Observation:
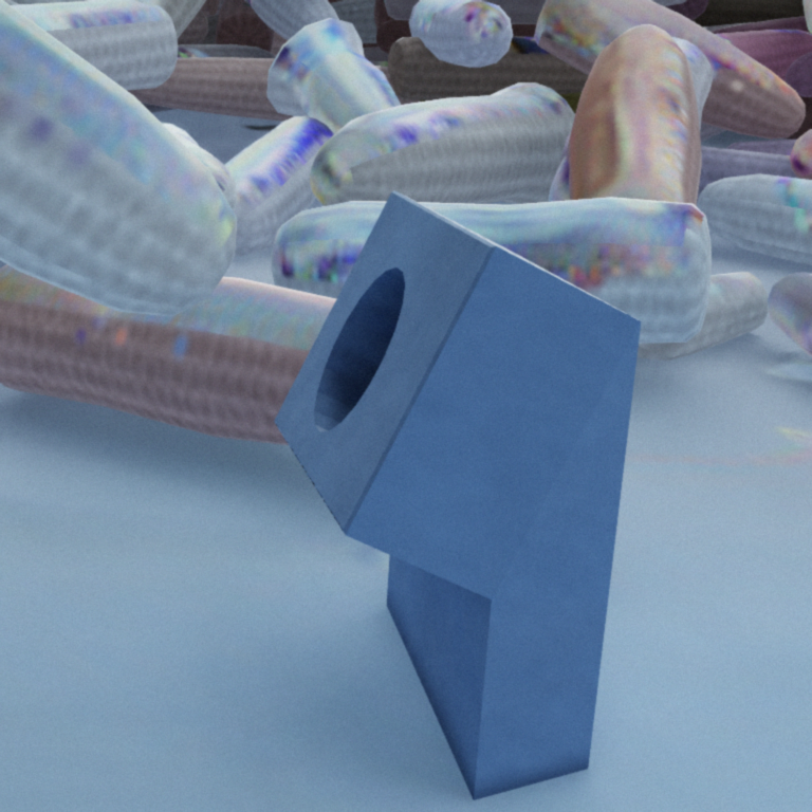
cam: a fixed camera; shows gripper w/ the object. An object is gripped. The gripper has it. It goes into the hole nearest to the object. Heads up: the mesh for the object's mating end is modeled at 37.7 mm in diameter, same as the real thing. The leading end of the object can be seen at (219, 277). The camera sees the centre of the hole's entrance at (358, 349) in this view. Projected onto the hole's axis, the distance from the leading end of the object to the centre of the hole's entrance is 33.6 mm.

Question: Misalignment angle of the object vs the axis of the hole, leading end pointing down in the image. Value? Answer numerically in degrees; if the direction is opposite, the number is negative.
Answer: 7.6
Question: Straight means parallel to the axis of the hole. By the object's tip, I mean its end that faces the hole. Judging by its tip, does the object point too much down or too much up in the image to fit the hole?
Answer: down
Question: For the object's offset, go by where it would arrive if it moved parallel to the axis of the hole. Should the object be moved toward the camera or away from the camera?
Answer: toward the camera
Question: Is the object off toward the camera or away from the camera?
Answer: away from the camera
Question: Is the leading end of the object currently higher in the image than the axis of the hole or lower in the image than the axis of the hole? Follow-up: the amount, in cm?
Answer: Higher, 0.10 cm
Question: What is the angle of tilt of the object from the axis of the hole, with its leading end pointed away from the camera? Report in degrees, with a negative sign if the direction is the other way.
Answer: -5.7
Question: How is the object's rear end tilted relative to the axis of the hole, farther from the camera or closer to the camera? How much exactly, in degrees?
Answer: Farther, 5.7 deg
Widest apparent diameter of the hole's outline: 181 px
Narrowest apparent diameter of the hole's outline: 50 px
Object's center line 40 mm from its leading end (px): (56, 169)
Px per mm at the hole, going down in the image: 4.6
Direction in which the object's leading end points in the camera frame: [0.81, 0.54, 0.22]
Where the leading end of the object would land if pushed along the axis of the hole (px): (358, 344)
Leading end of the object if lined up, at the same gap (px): (219, 282)
